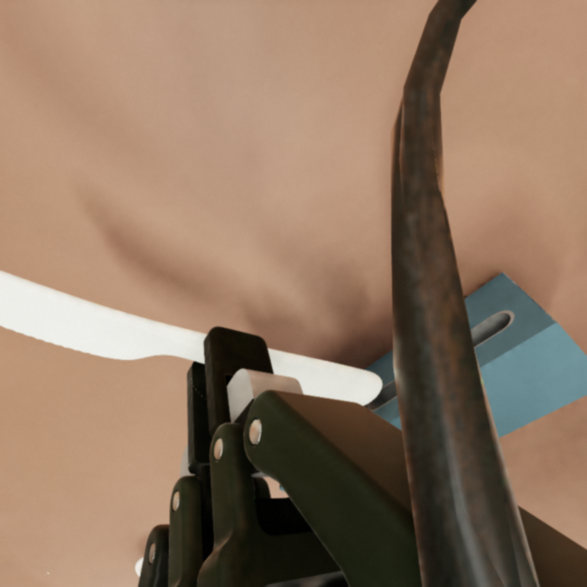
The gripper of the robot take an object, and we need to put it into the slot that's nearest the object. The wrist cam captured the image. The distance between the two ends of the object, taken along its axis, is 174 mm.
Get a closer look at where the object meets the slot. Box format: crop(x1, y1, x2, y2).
crop(200, 260, 430, 490)
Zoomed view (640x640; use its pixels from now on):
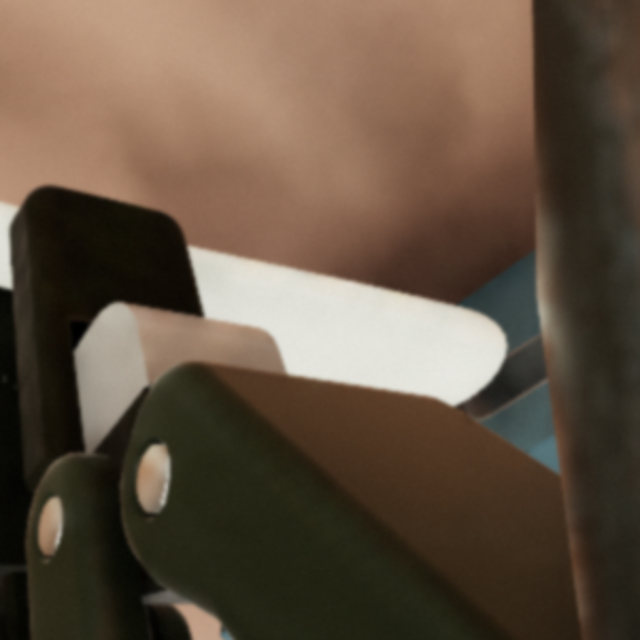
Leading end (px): (484, 376)

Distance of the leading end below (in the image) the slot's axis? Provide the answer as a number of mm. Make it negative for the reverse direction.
4
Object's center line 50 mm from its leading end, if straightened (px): (261, 210)
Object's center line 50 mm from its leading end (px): (230, 306)
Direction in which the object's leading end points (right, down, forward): [0.83, 0.33, 0.45]

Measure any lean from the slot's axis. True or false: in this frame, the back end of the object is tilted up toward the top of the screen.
False

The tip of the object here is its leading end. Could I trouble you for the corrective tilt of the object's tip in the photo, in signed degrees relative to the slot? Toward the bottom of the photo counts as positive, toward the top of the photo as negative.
+15.7°
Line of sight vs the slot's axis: 49.8°

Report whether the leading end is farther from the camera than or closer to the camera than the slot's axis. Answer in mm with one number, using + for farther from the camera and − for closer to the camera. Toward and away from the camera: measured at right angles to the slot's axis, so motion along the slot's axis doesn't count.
-3

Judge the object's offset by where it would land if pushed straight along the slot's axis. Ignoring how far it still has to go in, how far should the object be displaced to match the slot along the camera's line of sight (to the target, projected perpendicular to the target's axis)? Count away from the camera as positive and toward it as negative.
+3 mm

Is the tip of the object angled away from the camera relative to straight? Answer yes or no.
yes

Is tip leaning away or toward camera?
away
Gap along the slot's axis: 8 mm
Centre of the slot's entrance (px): (521, 371)
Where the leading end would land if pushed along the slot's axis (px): (516, 400)
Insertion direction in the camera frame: [0.74, 0.59, 0.32]
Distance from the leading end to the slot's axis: 6 mm
